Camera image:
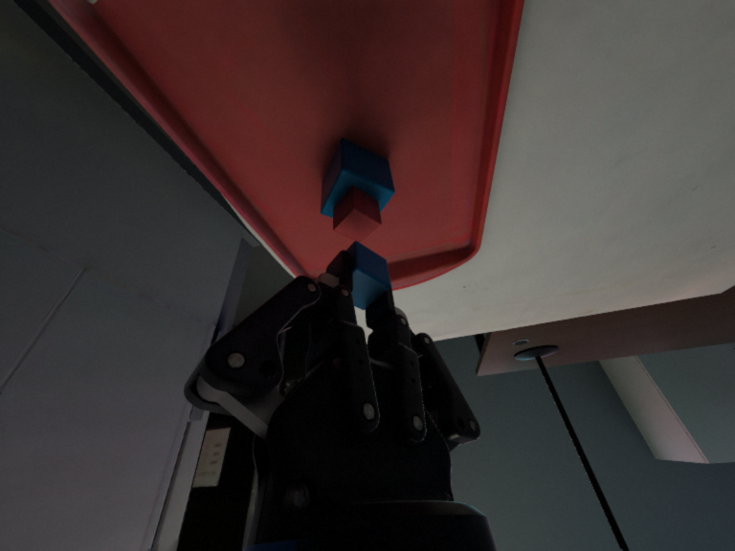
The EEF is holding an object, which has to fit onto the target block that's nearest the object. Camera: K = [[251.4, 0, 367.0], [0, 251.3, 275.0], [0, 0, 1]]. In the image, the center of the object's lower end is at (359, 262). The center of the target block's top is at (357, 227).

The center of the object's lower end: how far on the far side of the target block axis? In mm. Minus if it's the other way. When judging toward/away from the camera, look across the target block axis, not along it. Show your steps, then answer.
Leading end at (359, 262), target block at (357, 227)
Gap along the axis ≈ 35.1 mm
Pushed straight on, it lands at (356, 228)
Its miss has a component of 0.4 px farther from the camera
Scale that way ≈ 0.9 px/mm
Offset = 0.4 / 0.9 = 0.4 mm
So: 0.4

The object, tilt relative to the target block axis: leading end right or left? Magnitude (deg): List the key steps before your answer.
Leading end at (359, 262)
20 mm back along its center line: (360, 281)
If it were straight, that would be at (360, 285)
The difference has a component of 0.2 px left
At about 1.48 px/mm, that's 0.2 / 1.48 = 0.1 mm
Its back end leans asin(0.1 / 20) = 0° that way
So: 0 degrees

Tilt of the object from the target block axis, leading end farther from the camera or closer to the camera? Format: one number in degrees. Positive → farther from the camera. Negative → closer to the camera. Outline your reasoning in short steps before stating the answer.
If it were straight, the object would be seen about 52° from end-on
It's seen about 39° from end-on
Its back end leans 52 - 39 = 13° closer to the camera, so its leading end points farther from the camera
So: 13
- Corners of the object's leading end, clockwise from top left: (355, 239), (387, 259), (362, 282), (331, 265)
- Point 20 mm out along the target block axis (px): (358, 246)
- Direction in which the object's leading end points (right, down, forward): [-0.06, -0.67, 0.74]
